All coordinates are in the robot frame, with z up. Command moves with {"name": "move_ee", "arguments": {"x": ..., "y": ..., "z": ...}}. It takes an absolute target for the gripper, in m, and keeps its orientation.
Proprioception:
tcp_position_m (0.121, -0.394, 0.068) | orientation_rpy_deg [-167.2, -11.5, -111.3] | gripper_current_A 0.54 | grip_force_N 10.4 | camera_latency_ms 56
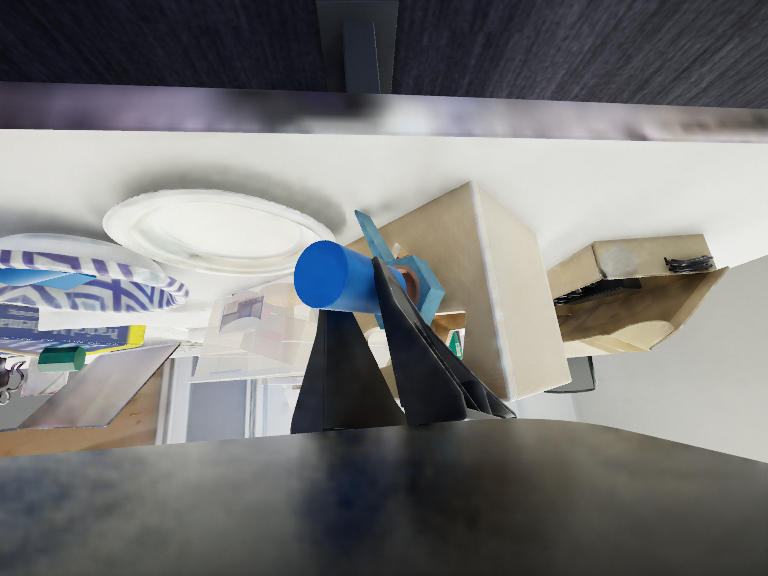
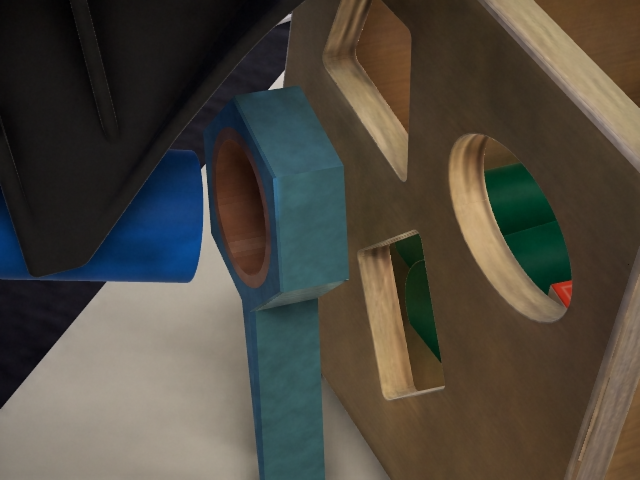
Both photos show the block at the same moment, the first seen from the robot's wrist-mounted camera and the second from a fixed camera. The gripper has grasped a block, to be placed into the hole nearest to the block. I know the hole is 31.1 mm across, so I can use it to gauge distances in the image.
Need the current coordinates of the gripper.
(0.121, -0.394, 0.068)
